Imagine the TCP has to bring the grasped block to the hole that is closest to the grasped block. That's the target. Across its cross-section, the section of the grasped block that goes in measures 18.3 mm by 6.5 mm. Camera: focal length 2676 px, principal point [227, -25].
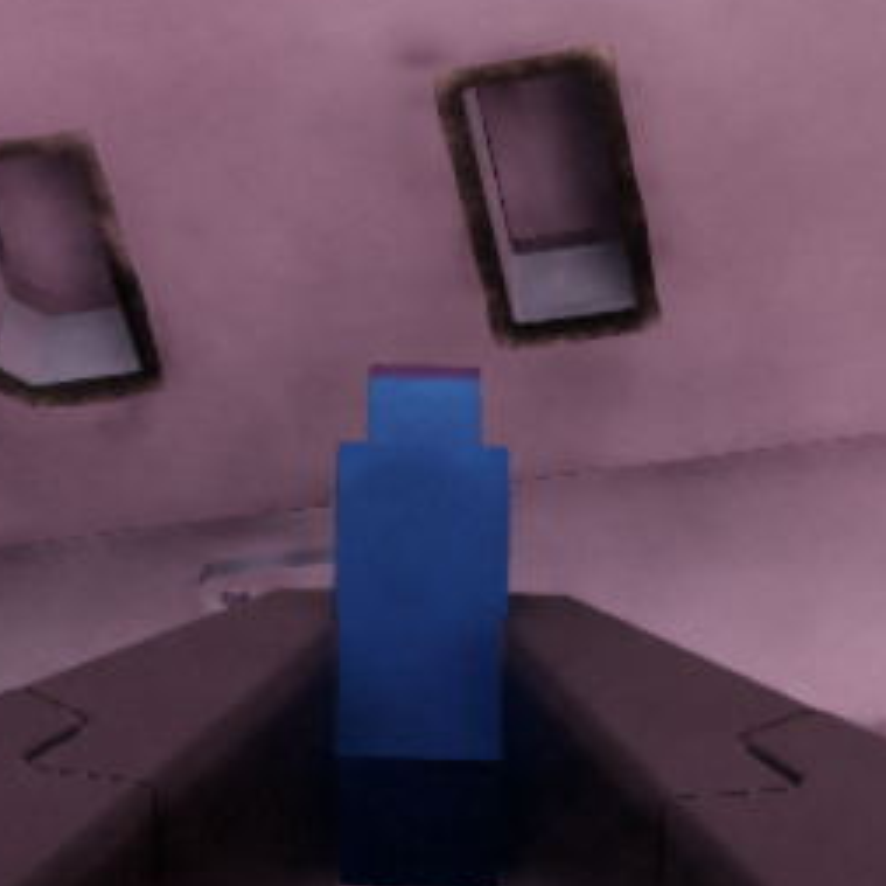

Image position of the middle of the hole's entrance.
[551, 204]
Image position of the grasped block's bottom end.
[424, 486]
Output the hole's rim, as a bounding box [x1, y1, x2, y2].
[458, 68, 639, 331]
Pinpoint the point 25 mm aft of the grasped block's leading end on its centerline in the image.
[418, 804]
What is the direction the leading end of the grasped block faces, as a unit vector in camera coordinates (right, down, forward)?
[0.08, -0.50, 0.86]
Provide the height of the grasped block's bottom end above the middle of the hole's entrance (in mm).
27.1 mm
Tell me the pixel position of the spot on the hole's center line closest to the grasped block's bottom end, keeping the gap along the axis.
[566, 473]
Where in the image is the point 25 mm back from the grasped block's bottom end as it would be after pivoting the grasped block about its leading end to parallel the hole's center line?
[420, 813]
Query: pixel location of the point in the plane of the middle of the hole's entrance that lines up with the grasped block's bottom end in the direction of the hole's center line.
[427, 218]
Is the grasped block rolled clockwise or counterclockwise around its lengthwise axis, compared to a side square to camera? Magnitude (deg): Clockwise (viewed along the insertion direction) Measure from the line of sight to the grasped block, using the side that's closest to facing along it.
0°
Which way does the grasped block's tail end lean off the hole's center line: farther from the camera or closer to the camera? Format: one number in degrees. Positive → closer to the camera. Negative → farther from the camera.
1
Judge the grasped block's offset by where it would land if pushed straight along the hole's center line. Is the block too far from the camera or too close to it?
Too far from the camera, by 1.0 mm.
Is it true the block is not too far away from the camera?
No
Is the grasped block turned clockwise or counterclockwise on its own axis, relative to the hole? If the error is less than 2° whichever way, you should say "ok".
Clockwise
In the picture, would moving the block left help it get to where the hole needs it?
No
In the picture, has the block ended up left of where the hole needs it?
Yes
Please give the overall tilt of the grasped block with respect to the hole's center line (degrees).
1°
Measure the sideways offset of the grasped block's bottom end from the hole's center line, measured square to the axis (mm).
8.5 mm
